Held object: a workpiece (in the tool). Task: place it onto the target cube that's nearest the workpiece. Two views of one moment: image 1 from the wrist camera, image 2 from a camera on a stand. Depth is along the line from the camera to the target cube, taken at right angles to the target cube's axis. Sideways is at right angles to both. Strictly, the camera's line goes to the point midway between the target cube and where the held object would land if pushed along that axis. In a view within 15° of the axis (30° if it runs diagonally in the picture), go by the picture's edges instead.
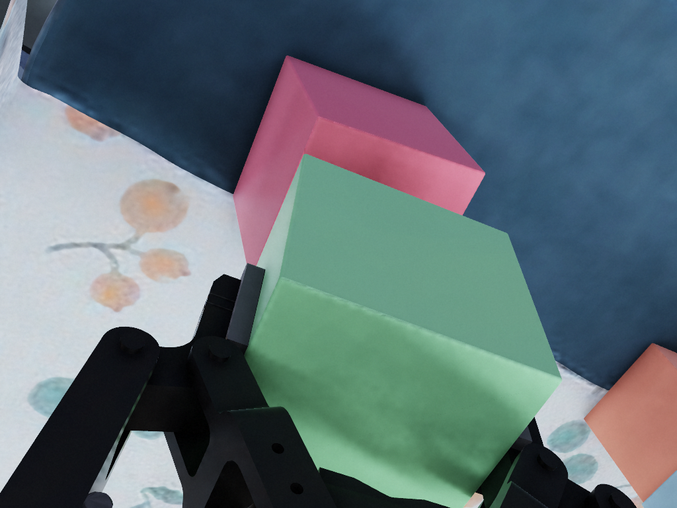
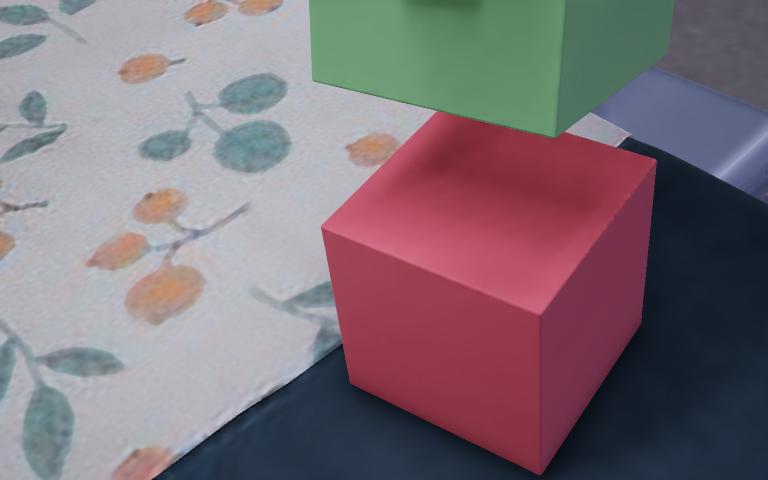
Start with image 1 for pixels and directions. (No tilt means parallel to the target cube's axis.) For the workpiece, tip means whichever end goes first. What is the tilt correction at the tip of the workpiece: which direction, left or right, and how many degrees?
Left, 13°

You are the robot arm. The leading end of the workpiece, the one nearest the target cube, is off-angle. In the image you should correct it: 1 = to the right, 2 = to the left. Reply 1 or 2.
2

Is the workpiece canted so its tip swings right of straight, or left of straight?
Right

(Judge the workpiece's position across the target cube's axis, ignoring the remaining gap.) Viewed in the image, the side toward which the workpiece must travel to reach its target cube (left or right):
Right

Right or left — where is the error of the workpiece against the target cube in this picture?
Left

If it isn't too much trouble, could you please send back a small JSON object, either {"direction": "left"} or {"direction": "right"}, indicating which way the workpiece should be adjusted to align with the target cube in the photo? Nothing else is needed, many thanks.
{"direction": "right"}

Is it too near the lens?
Yes

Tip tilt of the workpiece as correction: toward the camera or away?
As correction, the tip should be tilted 8° toward the camera.

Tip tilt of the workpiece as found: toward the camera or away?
As found, the tip is tilted 8° away from the camera.

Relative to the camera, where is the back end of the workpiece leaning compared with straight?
Toward the camera
